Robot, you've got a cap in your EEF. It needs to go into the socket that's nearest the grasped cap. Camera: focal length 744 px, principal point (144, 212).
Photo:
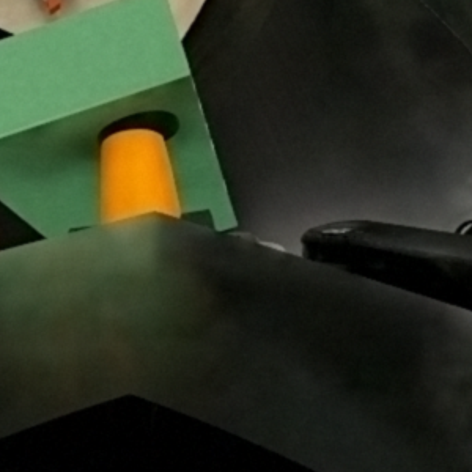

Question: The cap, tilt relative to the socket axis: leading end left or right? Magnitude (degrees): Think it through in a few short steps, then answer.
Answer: Leading end at (132, 141)
10 mm back along its center line: (136, 180)
If it were straight, that would be at (142, 178)
The difference has a component of 5.8 px left
At about 4.25 px/mm, that's 5.8 / 4.25 = 1.4 mm
Its rear end leans asin(1.4 / 10) = 8° that way, so its leading end points right
Answer: 8° right

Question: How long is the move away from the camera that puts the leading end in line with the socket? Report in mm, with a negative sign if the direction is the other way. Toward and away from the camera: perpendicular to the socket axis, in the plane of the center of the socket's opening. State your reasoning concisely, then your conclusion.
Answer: Leading end at (132, 141), socket at (138, 133)
Gap along the axis ≈ 3.4 mm
Pushed straight in, it lands at (128, 128)
Its miss has a component of 6.8 px closer to the camera
Scale that way ≈ 1.84 px/mm
Offset = 6.8 / 1.84 = 3.7 mm
Answer: 3.7

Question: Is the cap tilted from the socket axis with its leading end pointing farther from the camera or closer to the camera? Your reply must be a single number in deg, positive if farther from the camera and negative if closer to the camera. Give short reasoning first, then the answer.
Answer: If it were straight, the cap would be seen about 64° from end-on
It's seen about 67° from end-on
Its rear end leans 67 - 64 = 3° farther from the camera, so its leading end points closer to the camera
Answer: -3
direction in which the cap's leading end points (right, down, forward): [-0.11, -0.95, 0.30]
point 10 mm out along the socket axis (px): (148, 169)
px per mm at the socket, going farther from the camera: 1.8
